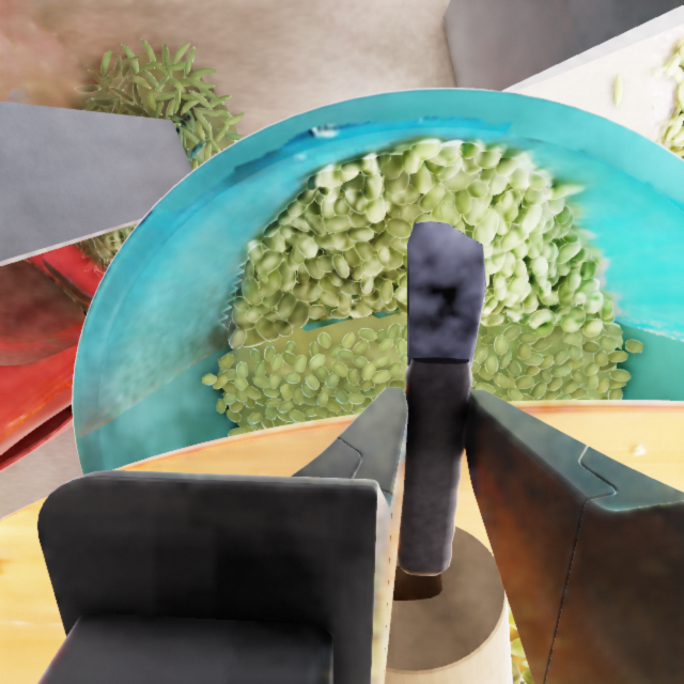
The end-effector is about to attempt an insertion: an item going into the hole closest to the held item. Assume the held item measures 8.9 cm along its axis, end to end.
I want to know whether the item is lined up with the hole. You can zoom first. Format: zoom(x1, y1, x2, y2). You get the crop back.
zoom(260, 404, 540, 684)
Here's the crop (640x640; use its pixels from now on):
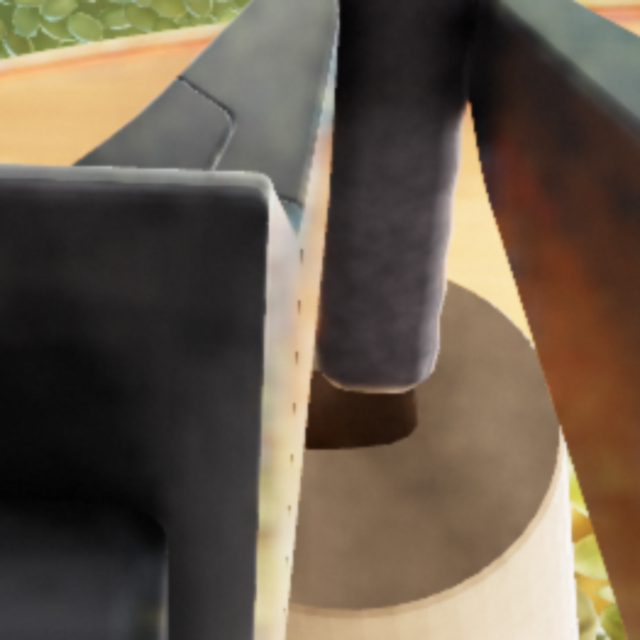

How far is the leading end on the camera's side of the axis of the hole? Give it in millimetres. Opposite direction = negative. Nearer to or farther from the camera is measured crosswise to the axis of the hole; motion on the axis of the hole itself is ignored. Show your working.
Leading end at (369, 377), hole at (346, 406)
Gap along the axis ≈ 7.3 mm
Pushed straight in, it lands at (376, 424)
Its miss has a component of 21.2 px toward the camera
Scale that way ≈ 7.18 px/mm
Offset = 21.2 / 7.18 = 3.0 mm
Final answer: 3.0

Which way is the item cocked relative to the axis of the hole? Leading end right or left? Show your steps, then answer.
Leading end at (369, 377)
30 mm back along its center line: (389, 164)
If it were straight, that would be at (337, 162)
The difference has a component of 51.1 px right
At about 9.67 px/mm, that's 51.1 / 9.67 = 5.3 mm
Its back end leans asin(5.3 / 30) = 10° that way, so its leading end points left
Final answer: left
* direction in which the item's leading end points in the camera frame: [-0.01, 0.92, 0.39]
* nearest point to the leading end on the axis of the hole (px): (339, 360)
